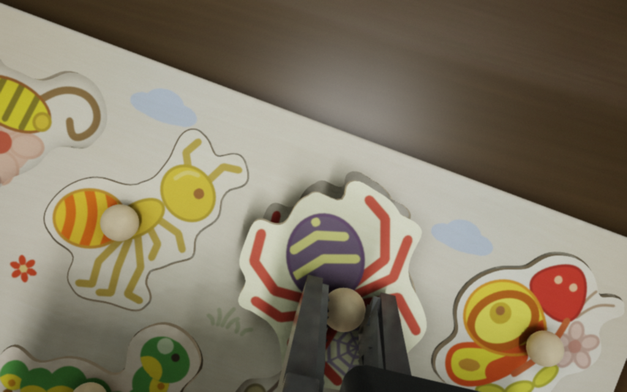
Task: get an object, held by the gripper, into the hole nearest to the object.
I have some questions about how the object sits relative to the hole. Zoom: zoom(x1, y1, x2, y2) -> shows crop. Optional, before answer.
zoom(220, 62, 550, 392)
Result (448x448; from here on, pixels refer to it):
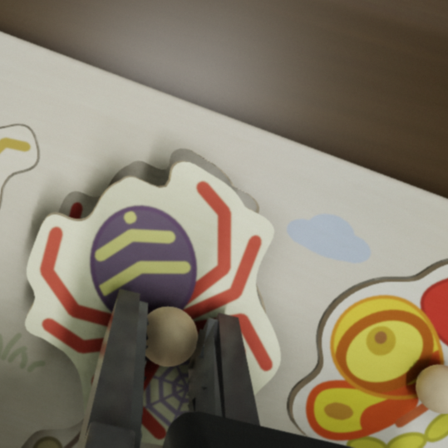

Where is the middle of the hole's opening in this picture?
[163, 272]

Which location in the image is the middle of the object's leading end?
[159, 303]

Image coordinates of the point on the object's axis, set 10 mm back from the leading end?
[164, 316]

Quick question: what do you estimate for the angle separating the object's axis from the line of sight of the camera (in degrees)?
17

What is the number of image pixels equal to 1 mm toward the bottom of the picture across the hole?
3.7

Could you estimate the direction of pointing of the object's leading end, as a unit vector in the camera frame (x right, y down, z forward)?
[-0.06, -0.11, 0.99]

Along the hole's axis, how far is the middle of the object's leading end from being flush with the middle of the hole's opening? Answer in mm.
Hard to tell from nearly end-on: roughly 14 to 34 mm. A look from the side would settle it.

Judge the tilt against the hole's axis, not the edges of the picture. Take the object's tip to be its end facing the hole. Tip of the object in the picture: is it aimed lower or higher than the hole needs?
higher

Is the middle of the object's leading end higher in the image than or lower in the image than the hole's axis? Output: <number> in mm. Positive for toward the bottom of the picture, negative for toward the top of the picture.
+1.7

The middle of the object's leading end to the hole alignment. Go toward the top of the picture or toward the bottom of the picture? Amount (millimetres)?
1.7 mm up

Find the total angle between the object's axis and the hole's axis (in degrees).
3
